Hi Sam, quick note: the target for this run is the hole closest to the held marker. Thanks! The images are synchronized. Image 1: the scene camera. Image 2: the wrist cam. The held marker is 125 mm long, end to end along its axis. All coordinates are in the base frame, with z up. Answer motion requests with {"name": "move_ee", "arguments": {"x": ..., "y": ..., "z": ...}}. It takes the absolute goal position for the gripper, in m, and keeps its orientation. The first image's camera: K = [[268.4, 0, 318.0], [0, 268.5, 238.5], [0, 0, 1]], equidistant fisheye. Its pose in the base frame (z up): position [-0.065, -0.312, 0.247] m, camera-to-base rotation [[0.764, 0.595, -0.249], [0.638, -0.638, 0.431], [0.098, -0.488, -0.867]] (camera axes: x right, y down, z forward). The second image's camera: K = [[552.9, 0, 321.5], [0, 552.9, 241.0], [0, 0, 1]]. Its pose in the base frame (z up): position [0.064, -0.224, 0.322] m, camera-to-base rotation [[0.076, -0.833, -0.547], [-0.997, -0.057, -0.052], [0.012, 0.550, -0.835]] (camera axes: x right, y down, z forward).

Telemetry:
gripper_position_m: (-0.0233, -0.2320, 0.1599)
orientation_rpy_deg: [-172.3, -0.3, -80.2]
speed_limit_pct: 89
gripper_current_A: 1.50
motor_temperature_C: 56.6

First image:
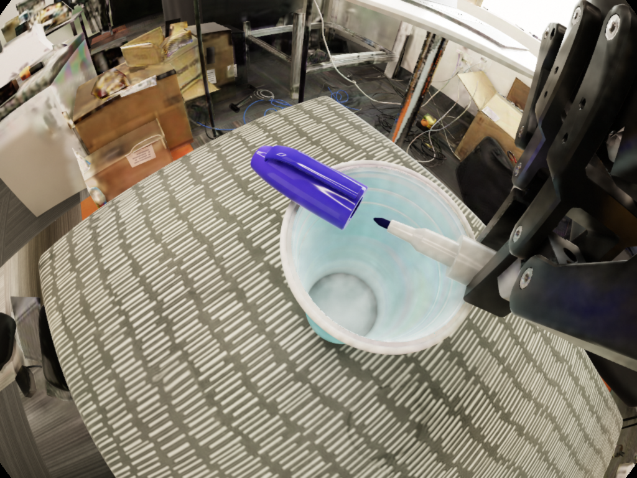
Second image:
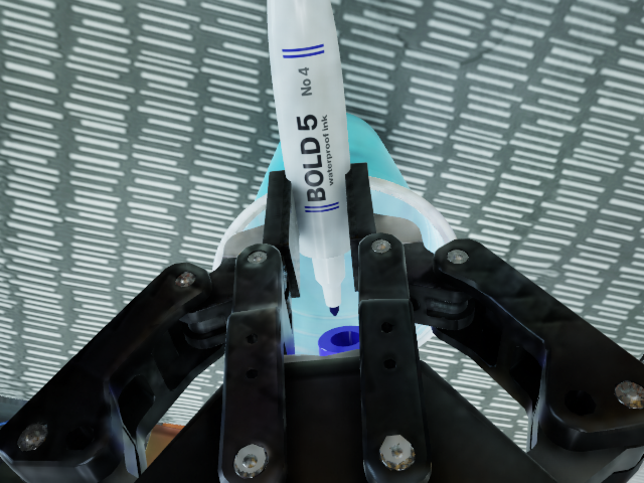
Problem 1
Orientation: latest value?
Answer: [-172.3, -0.3, -80.2]
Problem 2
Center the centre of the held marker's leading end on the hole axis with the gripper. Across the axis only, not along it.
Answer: {"name": "move_ee", "arguments": {"x": -0.0226, "y": -0.2354, "z": 0.1646}}
